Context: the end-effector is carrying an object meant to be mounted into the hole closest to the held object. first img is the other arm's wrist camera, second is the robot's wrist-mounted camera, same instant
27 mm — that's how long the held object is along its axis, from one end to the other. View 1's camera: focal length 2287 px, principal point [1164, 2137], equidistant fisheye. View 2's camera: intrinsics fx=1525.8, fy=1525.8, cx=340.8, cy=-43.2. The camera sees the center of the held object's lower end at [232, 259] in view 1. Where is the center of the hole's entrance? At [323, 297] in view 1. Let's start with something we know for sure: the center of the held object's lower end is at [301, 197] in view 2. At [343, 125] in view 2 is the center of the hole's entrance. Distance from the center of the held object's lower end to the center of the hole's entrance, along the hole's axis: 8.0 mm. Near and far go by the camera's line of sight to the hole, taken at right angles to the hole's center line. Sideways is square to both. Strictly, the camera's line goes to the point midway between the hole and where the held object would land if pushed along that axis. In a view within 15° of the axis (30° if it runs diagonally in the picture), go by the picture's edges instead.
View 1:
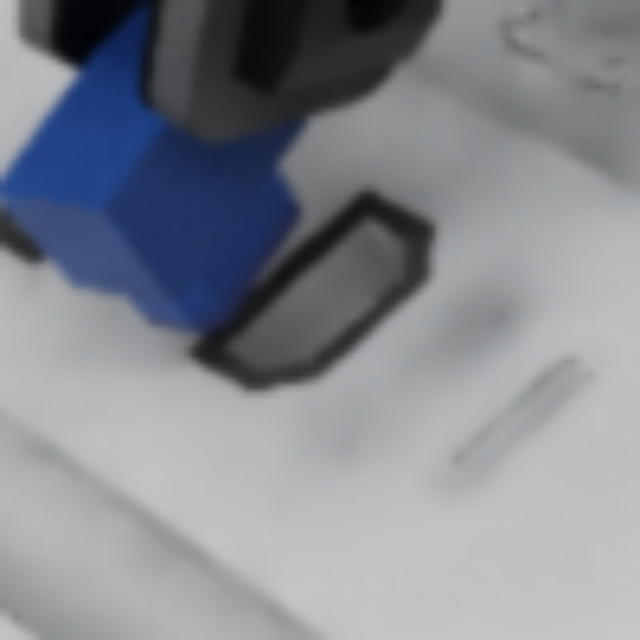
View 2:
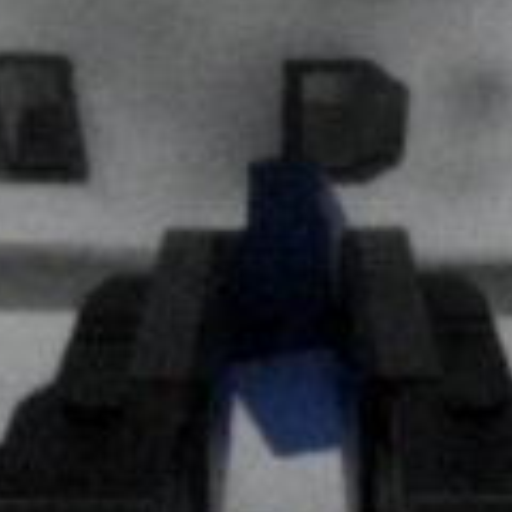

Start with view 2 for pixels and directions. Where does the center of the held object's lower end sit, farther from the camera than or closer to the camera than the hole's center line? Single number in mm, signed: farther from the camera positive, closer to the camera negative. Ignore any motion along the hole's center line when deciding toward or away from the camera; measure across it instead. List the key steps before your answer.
View 2: leading end at [301, 197], hole at [343, 125]
View 1: leading end at [232, 259], hole at [323, 297]
Let g be the gap along the axis, d the offset away from view 2's camera, and s the offset to the right in view 2
s ≈ -4.9 mm
In view 2 it looks 8.4 mm out along the axis: 0.77 g + 0.64 d + 0.01 s = 8.4
In view 1 it looks -5.1 mm across the axis (right is positive): -0.94 d + 0.34 s = -5.1
Solving: g = 7.9 mm, d = 3.7 mm
Final answer: 3.7
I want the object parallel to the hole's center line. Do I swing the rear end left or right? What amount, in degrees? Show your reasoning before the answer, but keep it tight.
Leading end at [301, 197]
20 mm back along its center line: [302, 350]
If it were straight, that would be at [298, 346]
The difference has a component of 4.0 px right
At about 9.24 px/mm, that's 4.0 / 9.24 = 0.4 mm
Its rear end leans asin(0.4 / 20) = 1° that way, so its leading end points left
Final answer: 1° left
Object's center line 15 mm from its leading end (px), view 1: [169, 174]
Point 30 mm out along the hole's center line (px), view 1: [210, 111]
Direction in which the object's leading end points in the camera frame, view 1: [0.01, -0.20, 0.98]
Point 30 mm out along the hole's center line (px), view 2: [344, 344]
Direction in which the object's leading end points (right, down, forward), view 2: [-0.02, -0.72, 0.70]
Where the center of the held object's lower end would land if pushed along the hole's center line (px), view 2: [303, 145]
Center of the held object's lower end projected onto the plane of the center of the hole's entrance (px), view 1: [261, 305]
